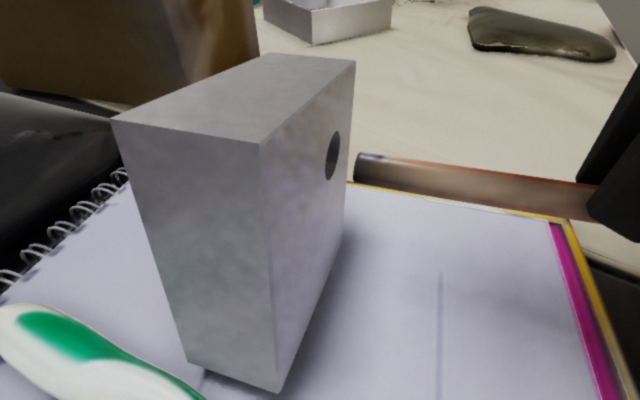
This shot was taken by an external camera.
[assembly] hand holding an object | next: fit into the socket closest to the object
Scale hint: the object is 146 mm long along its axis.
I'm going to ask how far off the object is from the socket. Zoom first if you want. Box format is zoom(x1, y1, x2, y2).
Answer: zoom(290, 60, 490, 260)
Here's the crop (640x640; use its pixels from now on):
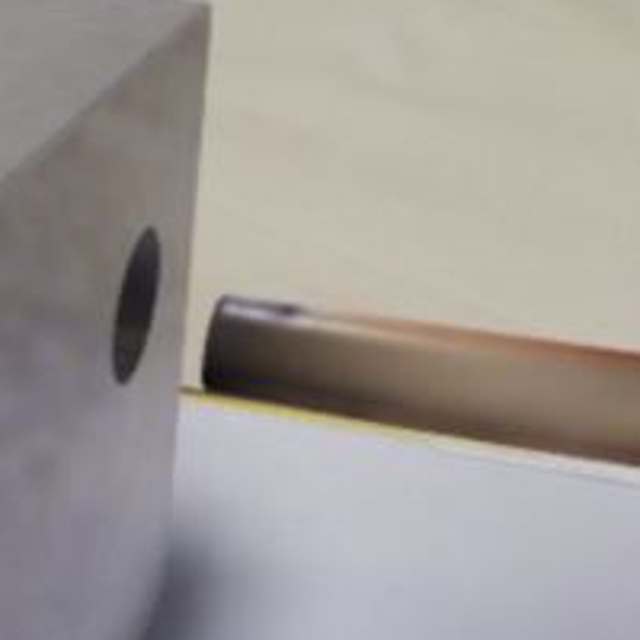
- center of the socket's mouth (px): (137, 306)
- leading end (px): (214, 343)
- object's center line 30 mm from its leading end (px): (570, 398)
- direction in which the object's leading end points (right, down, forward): [-0.94, -0.18, 0.27]
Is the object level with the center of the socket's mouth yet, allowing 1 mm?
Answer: no
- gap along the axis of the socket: 6.8 mm
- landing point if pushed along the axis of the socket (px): (141, 330)
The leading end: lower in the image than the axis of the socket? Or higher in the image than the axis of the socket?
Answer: lower
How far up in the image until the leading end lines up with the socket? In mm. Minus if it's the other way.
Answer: 2.0
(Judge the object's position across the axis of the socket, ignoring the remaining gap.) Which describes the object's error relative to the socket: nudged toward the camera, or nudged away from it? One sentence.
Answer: It's nudged away from the camera.
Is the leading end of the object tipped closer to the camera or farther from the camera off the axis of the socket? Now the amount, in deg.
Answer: farther, 2 deg
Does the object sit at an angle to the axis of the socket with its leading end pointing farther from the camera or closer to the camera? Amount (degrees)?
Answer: farther, 2 deg
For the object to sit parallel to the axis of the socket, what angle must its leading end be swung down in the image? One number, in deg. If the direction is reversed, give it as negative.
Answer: -1
